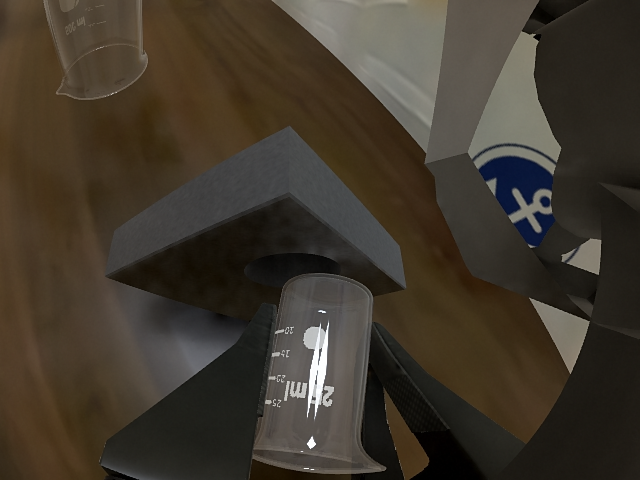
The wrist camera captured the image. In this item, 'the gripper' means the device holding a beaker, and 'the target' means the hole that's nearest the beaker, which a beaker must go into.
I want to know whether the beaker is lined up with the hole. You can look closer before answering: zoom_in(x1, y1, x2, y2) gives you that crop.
zoom_in(170, 180, 470, 480)
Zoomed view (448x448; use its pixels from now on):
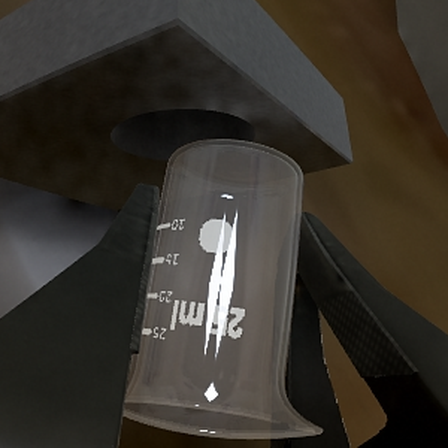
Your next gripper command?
Swing the beaker's rear end 10.7° to the right and 4.5° away from the viewer, pivoting on its leading end. Shift the beaker 12.4 mm to the left and 4.4 mm toward the viewer. Then push it straight in.
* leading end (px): [237, 163]
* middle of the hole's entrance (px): [183, 138]
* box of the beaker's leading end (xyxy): [173, 134, 301, 186]
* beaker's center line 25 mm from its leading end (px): [222, 266]
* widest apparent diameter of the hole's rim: 145 px
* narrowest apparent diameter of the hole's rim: 52 px
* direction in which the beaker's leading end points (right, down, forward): [0.13, -0.85, 0.51]
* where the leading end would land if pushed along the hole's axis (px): [235, 142]
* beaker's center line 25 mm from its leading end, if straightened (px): [243, 268]
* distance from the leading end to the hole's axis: 13.1 mm
